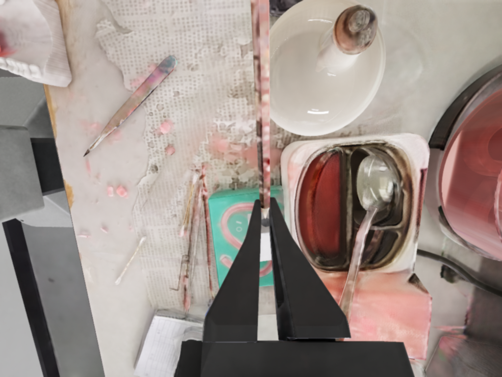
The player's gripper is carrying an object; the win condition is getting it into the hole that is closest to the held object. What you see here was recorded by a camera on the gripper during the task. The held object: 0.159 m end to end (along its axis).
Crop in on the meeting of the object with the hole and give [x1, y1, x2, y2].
[210, 180, 310, 280]
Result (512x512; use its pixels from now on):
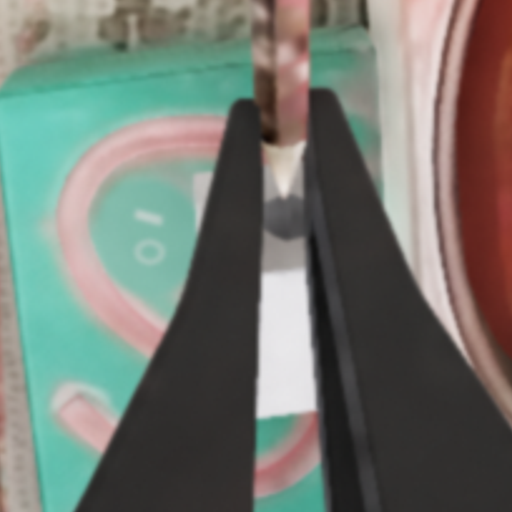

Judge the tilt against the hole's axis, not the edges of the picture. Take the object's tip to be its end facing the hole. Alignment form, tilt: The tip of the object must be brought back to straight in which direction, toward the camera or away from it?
The tip must be brought back 5° away from the camera.

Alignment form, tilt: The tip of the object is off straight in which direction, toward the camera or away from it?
The tip is off straight by 5° toward the camera.

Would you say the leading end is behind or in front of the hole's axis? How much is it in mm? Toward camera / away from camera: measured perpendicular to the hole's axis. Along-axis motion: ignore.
in front, 10.4 mm

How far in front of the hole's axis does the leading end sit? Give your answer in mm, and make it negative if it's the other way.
10.4

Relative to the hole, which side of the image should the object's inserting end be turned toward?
Left

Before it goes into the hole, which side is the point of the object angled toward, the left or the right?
It's angled toward the right.

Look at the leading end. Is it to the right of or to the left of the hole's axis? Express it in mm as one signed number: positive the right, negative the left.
-0.6

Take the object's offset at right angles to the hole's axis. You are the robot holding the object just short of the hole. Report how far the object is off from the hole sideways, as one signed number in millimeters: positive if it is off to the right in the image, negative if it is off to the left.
-0.6 mm

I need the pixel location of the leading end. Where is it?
[284, 196]

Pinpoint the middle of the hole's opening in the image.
[288, 217]

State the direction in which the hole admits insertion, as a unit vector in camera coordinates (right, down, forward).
[0.04, 0.75, 0.66]

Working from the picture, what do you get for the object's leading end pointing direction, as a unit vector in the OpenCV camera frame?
[0.06, 0.81, 0.59]

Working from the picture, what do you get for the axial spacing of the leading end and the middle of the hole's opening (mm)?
16.8 mm

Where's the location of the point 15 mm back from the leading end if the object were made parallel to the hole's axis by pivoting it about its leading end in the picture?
[285, 117]

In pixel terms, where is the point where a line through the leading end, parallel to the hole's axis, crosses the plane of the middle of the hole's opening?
[283, 273]
